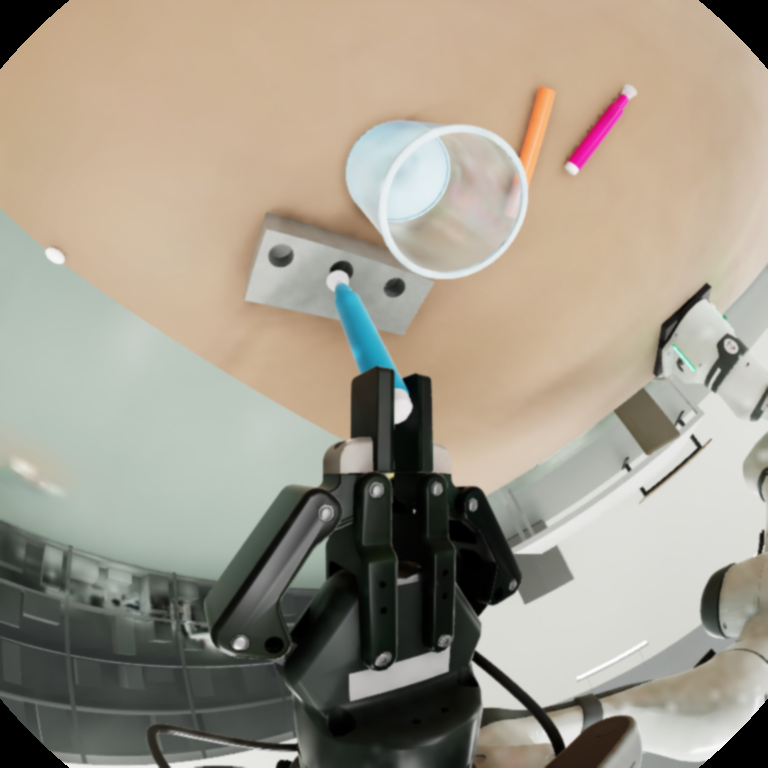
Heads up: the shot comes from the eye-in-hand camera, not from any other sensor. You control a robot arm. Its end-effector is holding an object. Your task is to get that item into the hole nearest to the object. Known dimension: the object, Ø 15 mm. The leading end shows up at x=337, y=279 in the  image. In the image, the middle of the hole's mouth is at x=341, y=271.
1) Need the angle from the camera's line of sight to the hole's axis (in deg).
28.5

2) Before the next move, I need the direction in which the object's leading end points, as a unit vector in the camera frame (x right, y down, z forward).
[-0.28, -0.63, 0.72]

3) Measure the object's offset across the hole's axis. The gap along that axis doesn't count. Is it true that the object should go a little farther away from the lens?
Yes

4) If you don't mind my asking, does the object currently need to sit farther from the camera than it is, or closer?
farther

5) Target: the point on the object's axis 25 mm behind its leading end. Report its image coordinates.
x=344, y=295

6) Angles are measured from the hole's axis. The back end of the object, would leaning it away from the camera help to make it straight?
Yes

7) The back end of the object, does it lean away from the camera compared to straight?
No

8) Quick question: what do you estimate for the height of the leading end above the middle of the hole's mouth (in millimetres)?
12.9

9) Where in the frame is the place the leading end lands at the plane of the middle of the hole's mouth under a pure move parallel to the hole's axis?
x=333, y=271

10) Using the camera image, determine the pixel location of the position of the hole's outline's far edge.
x=345, y=281

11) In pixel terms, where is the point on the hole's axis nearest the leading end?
x=345, y=280
